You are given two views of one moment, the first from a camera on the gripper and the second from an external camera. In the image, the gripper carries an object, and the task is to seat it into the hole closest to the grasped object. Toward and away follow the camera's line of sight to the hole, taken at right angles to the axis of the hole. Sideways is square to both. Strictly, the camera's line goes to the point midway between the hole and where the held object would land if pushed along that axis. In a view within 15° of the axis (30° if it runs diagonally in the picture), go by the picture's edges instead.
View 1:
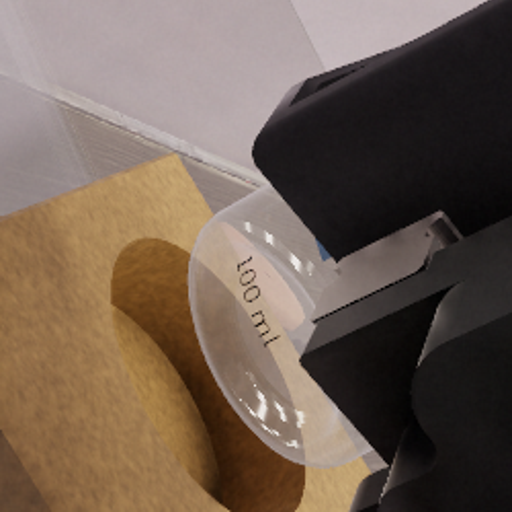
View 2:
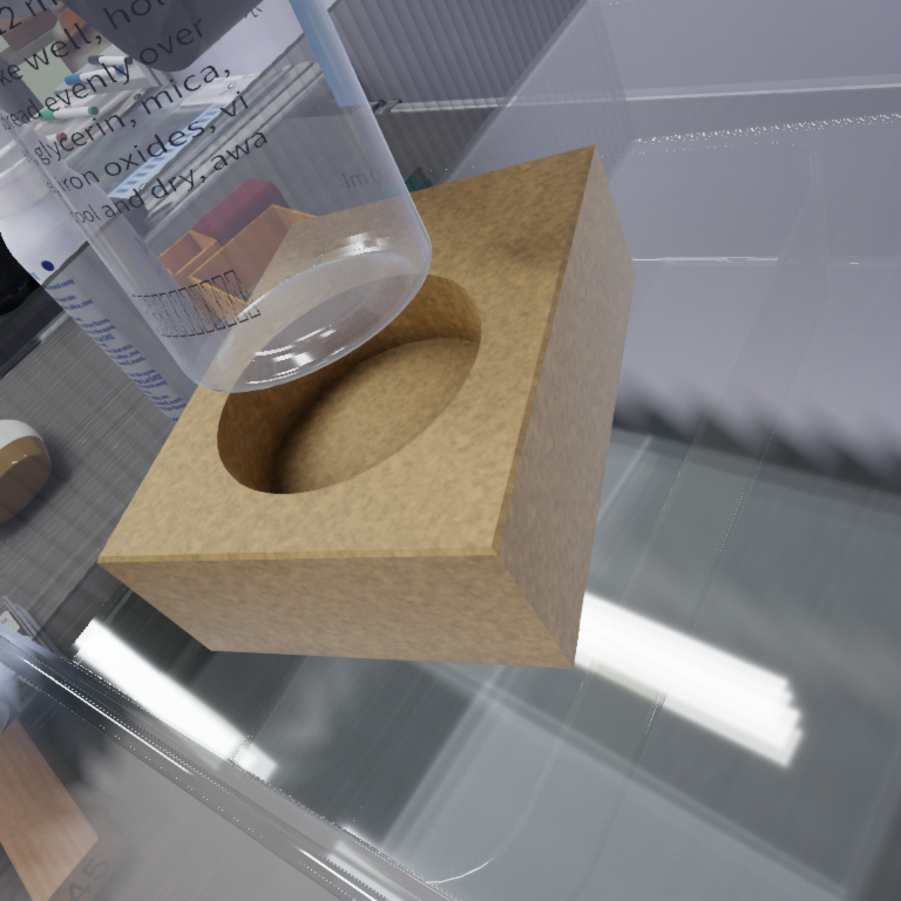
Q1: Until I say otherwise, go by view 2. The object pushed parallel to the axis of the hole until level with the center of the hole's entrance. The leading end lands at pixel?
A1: (348, 364)
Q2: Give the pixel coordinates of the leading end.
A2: (313, 313)
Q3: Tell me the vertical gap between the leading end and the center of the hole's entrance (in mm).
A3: 10
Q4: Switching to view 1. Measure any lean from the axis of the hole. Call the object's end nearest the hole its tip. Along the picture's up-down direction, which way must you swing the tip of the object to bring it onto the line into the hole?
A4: Downward
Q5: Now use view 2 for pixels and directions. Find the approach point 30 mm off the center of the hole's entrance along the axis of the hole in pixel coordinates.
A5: (221, 199)
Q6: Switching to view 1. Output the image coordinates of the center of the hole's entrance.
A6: (214, 375)
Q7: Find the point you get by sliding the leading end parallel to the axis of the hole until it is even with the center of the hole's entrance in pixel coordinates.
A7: (209, 379)
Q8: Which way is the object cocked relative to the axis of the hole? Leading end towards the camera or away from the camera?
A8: Away
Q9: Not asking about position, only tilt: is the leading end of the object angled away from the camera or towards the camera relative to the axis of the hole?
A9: Away
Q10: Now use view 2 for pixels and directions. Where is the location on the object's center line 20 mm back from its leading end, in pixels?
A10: (236, 180)
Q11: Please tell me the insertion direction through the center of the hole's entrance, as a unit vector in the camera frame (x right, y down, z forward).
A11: [0.40, 0.63, 0.67]
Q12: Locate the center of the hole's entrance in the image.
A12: (343, 373)
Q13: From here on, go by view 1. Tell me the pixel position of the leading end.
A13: (273, 341)
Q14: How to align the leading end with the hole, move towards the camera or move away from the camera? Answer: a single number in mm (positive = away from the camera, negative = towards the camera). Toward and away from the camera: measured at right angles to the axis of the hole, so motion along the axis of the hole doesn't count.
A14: 2
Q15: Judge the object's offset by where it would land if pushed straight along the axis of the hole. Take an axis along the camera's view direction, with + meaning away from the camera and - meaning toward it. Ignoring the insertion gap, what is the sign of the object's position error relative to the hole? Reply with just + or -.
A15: -
